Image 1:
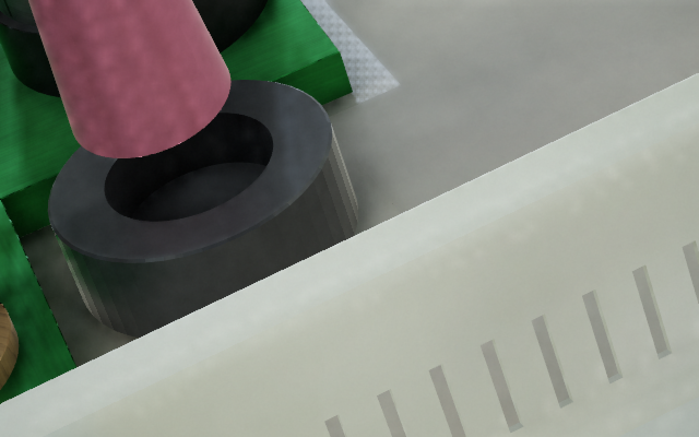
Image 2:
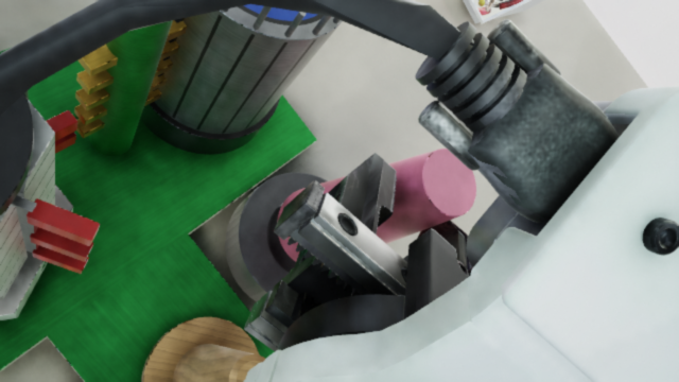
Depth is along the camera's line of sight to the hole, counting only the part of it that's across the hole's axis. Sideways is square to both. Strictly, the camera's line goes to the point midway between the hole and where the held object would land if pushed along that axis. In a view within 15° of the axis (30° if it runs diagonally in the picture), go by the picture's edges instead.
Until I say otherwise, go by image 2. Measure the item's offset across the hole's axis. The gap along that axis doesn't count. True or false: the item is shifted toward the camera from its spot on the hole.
True
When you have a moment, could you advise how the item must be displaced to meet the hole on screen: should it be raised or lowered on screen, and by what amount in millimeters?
Lowered, 2.2 mm
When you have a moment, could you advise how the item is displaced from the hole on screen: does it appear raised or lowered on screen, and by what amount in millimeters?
Raised, 2.2 mm
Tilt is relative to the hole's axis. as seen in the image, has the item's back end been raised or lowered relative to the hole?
it's been lowered.
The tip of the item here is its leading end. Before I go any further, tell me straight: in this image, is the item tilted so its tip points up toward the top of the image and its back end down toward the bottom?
Yes
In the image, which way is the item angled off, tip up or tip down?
Tip up
